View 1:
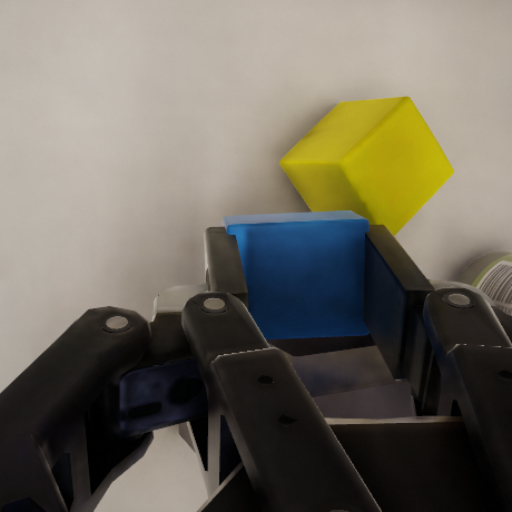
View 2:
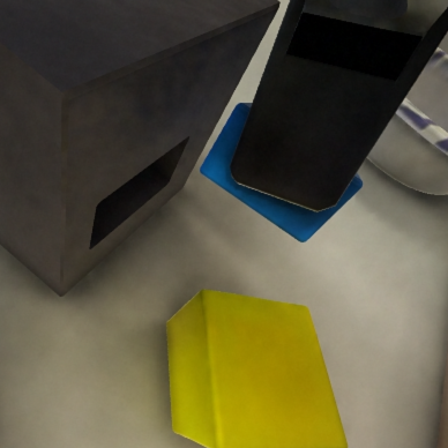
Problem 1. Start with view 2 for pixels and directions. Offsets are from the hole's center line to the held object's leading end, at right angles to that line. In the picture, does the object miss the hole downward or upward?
It misses upward in the picture.
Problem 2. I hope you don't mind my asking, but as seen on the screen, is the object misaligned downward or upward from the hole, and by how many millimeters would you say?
Upward, 26.0 mm
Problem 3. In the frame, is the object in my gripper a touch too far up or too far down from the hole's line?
up
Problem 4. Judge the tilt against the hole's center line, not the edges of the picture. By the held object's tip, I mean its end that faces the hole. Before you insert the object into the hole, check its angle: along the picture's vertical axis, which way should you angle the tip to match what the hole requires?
Up
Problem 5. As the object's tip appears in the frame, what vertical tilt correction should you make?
Tip tilted up
